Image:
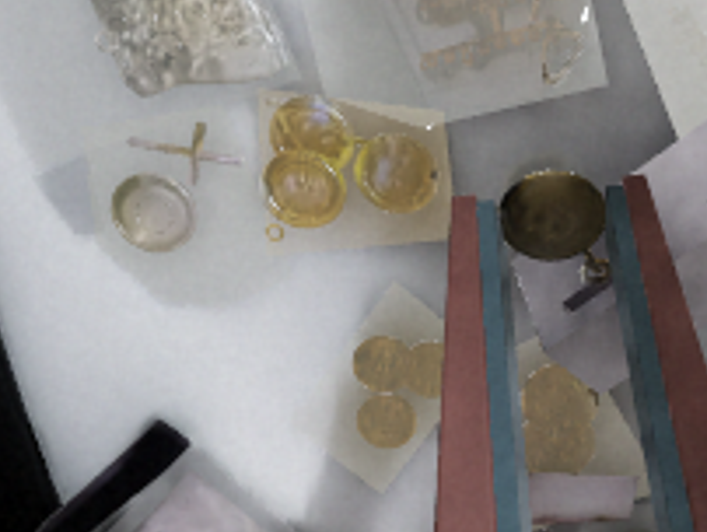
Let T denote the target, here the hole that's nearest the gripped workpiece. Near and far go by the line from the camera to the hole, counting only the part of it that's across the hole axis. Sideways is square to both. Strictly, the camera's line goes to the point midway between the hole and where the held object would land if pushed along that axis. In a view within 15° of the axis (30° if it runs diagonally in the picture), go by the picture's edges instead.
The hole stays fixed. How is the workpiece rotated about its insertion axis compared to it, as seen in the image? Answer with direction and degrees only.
clockwise 9 degrees

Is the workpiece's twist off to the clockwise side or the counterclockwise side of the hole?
clockwise

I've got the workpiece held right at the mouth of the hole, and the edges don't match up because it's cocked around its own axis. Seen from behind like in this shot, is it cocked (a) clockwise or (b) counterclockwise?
a

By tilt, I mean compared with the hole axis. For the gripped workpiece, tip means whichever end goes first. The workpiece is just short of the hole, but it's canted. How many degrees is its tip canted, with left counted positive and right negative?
+5°

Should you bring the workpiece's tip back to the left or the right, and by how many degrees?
The right, 5°

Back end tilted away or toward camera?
away

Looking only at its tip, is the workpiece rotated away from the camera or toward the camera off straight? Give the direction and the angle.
Toward the camera, 5°

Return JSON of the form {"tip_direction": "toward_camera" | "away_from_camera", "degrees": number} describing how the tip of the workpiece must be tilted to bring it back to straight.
{"tip_direction": "away_from_camera", "degrees": 5}
